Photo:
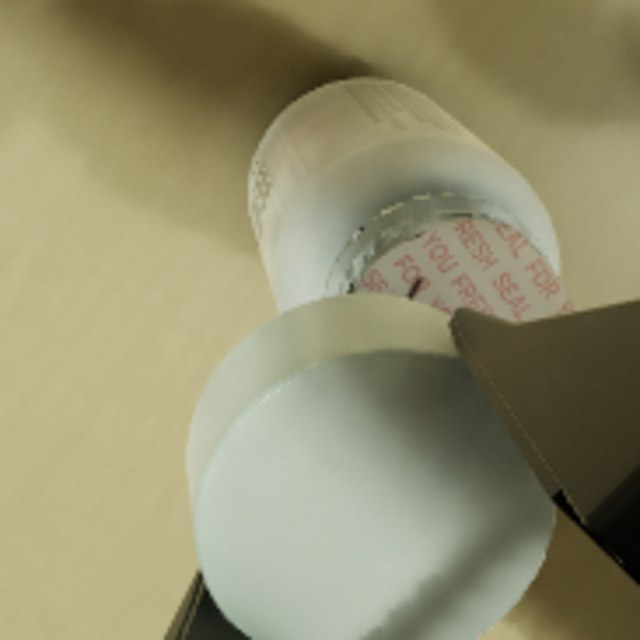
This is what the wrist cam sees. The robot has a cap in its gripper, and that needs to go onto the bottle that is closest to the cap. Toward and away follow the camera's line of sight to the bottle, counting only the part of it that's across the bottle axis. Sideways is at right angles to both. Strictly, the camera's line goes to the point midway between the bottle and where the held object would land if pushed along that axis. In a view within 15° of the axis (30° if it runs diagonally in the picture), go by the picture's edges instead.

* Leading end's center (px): [353, 448]
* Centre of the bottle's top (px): [462, 338]
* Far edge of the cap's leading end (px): [420, 574]
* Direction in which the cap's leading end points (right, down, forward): [-0.12, -0.24, 0.96]
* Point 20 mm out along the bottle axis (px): [501, 397]
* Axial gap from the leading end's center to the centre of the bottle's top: 22.7 mm
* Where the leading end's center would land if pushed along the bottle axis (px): [327, 375]
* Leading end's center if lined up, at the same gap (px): [507, 406]

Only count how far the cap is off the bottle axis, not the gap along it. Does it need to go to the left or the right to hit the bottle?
right
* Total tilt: 1 degree
